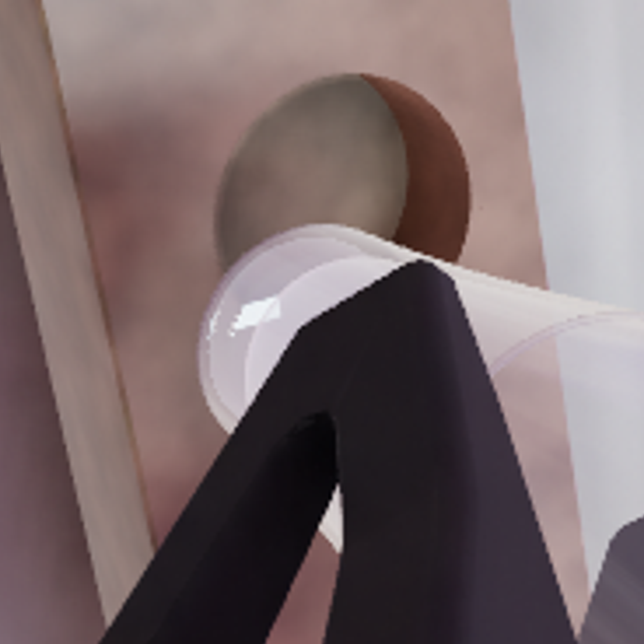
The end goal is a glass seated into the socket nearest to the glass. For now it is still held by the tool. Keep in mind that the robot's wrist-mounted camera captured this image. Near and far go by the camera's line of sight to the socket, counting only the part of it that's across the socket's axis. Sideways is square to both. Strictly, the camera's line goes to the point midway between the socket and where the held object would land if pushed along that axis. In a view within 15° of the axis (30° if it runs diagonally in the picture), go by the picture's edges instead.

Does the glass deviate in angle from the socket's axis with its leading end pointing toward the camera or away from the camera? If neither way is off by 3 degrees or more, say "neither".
neither
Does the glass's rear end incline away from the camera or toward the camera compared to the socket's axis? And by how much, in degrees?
away, 0.6 degrees
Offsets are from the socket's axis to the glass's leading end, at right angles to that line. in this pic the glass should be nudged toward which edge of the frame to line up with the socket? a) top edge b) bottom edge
a
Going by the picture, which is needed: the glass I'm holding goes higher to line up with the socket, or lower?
higher
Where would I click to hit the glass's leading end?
[306, 339]
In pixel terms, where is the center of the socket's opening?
[346, 213]
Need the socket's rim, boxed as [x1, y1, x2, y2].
[214, 73, 470, 350]
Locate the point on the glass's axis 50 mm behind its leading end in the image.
[567, 510]
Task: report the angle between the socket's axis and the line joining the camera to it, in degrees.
27.3 degrees
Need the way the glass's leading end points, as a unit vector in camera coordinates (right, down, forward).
[-0.48, -0.23, 0.85]
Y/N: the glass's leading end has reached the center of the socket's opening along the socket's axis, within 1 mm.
no
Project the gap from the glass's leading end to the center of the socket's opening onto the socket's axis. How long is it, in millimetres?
4.7 mm
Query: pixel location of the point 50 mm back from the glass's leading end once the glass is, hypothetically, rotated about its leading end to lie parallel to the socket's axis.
[565, 501]
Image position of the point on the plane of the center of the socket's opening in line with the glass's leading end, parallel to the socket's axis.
[287, 327]
